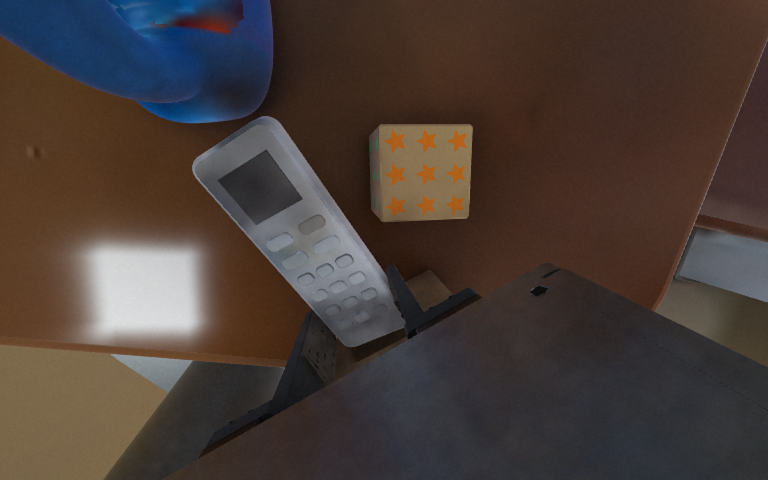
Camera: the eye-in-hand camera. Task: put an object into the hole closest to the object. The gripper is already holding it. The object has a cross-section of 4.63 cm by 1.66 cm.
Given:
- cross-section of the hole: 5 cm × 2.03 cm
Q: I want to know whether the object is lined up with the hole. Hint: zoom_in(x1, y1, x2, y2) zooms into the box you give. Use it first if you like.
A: zoom_in(190, 90, 560, 460)
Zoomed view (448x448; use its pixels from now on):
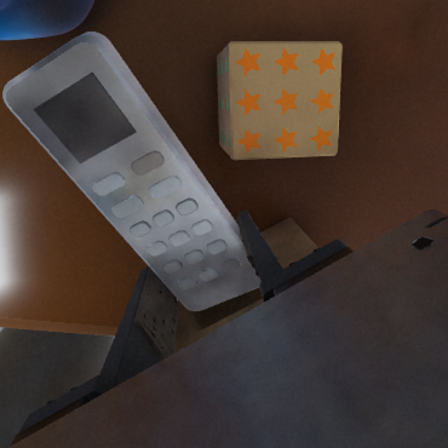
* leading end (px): [230, 290]
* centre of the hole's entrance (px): [233, 300]
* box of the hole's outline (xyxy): [189, 273, 279, 330]
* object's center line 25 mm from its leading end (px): [205, 258]
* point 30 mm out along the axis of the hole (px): [207, 252]
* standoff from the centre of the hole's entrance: 3.5 mm
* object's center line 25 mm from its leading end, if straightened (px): [208, 251]
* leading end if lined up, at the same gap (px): [230, 295]
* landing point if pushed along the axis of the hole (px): [233, 296]
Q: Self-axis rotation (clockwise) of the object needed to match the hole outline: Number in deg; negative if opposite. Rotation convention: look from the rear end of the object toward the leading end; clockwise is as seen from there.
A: -15
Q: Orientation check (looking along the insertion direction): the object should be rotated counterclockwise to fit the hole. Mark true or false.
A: True
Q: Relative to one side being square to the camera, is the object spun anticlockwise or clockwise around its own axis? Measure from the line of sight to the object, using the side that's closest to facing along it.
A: clockwise
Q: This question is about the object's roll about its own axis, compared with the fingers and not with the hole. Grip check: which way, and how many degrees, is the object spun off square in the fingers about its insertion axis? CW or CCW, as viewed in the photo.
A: CW 12°
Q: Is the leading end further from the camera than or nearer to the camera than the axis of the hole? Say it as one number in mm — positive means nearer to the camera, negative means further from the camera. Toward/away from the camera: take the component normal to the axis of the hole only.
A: -4.2
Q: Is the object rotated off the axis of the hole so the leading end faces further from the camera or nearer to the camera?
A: further
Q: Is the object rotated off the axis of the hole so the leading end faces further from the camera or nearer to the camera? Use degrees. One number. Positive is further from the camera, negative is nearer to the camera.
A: 10
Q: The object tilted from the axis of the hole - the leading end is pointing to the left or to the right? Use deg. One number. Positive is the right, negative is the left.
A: 7
